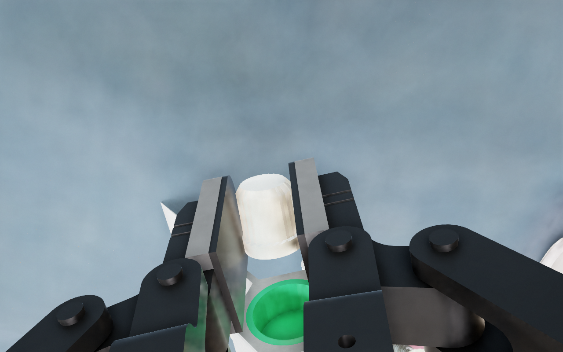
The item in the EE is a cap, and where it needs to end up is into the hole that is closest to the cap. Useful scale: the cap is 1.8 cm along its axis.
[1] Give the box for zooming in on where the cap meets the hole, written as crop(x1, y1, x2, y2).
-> crop(170, 102, 420, 352)
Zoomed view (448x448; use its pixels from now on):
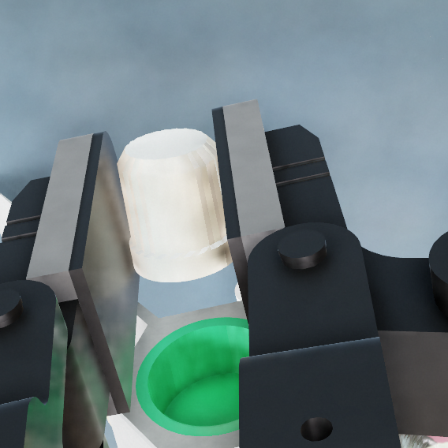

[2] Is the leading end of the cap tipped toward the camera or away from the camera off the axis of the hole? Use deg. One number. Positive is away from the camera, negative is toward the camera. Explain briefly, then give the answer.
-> If it were straight, the cap would be seen about 51° from end-on
It's seen about 64° from end-on
Its rear end leans 64 - 51 = 13° away from the camera, so its leading end points toward the camera
=> -13

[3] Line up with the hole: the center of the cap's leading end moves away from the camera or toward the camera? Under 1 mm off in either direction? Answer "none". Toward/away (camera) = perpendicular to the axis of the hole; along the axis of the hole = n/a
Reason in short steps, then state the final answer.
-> Leading end at [188, 255], hole at [214, 373]
Gap along the axis ≈ 17.0 mm
Pushed straight in, it lands at [205, 339]
Its miss has a component of 35.1 px away from the camera
Scale that way ≈ 4.75 px/mm
Offset = 35.1 / 4.75 = 7.4 mm
=> toward

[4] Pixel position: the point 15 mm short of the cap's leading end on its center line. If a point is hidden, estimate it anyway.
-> [170, 160]

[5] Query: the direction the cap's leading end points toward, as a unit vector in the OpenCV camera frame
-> [0.17, 0.93, 0.34]
